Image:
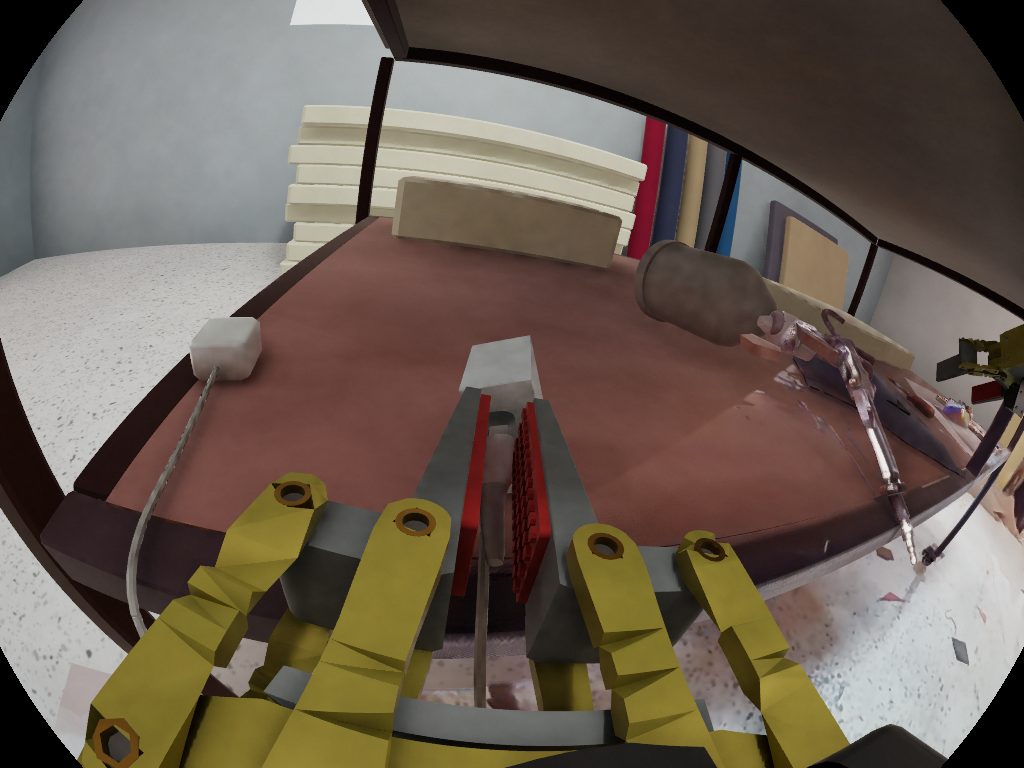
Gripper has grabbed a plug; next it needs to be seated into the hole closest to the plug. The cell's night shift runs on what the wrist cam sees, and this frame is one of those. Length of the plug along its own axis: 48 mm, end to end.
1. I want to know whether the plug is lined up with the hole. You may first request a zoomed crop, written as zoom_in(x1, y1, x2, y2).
zoom_in(410, 340, 610, 540)
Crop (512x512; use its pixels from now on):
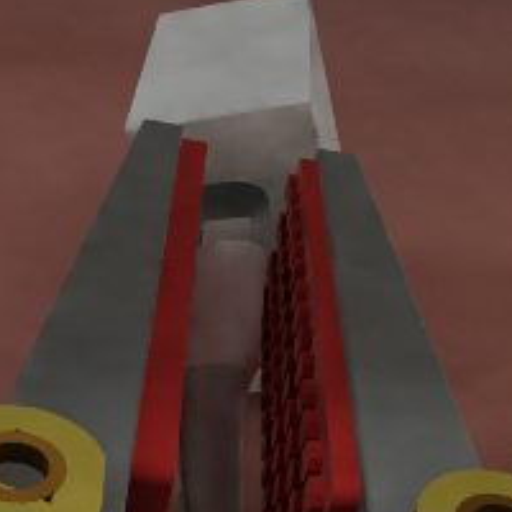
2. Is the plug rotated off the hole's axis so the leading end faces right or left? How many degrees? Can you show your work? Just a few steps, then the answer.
Leading end at (228, 222)
30 mm back along its center line: (217, 401)
If it were straight, that would be at (211, 383)
The difference has a component of 7.8 px right
At about 9.41 px/mm, that's 7.8 / 9.41 = 0.8 mm
Its rear end leans asin(0.8 / 30) = 2° that way, so its leading end points left
Final answer: Left, 2°
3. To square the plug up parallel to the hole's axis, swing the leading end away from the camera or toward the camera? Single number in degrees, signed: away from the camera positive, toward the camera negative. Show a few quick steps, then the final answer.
If it were straight, the plug would be seen about 35° from end-on
It's seen about 40° from end-on
Its rear end leans 40 - 35 = 5° away from the camera, so its leading end points toward the camera
Final answer: 5
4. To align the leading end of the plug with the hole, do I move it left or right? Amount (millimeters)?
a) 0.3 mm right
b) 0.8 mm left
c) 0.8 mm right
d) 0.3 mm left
b
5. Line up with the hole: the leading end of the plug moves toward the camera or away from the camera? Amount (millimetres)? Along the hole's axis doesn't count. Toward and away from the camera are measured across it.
Away, 5.5 mm
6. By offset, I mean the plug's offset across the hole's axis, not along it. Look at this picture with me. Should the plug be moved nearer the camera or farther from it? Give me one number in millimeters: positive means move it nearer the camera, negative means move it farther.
-5.5 mm
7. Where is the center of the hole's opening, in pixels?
(224, 208)
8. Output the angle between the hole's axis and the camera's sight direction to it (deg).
34°
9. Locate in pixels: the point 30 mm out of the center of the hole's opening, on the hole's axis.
(208, 351)
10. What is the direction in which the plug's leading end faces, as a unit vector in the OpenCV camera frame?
[0.02, -0.56, 0.83]
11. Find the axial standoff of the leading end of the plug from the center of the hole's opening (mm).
11.0 mm
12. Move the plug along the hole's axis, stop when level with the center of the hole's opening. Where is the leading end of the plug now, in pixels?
(233, 176)
